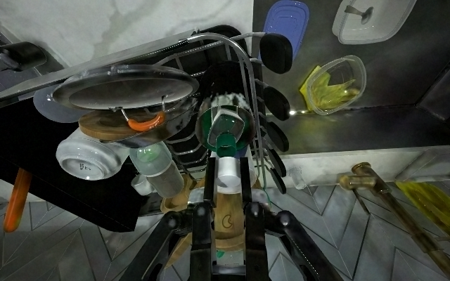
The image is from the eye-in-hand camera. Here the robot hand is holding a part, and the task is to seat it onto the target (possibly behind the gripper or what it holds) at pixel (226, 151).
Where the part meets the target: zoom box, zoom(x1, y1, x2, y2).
zoom(160, 110, 260, 210)
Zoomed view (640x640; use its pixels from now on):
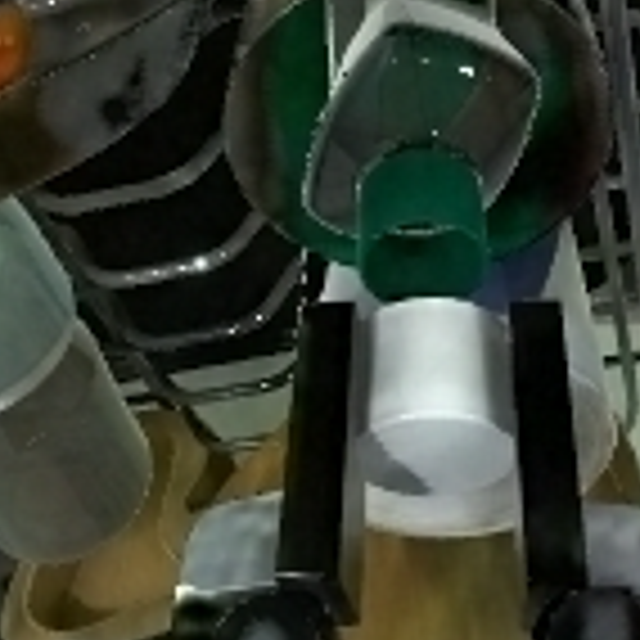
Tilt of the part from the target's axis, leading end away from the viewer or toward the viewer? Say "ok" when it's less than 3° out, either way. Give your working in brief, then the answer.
If it were straight, the part would be seen about 50° from end-on
It's seen about 56° from end-on
Its tail end leans 56 - 50 = 6° away from the viewer, so its leading end points toward the viewer
=> Toward
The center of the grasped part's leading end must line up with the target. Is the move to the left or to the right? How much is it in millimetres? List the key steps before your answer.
Leading end at (430, 344), target at (423, 266)
Gap along the axis ≈ 13.1 mm
Pushed straight on, it lands at (427, 278)
Its miss has a component of 2.5 px to the right
Scale that way ≈ 6.52 px/mm
Offset = 2.5 / 6.52 = 0.4 mm
=> Left, 0.4 mm
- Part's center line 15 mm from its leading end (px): (433, 438)
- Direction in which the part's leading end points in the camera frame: [-0.01, -0.74, 0.67]
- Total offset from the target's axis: 2.8 mm
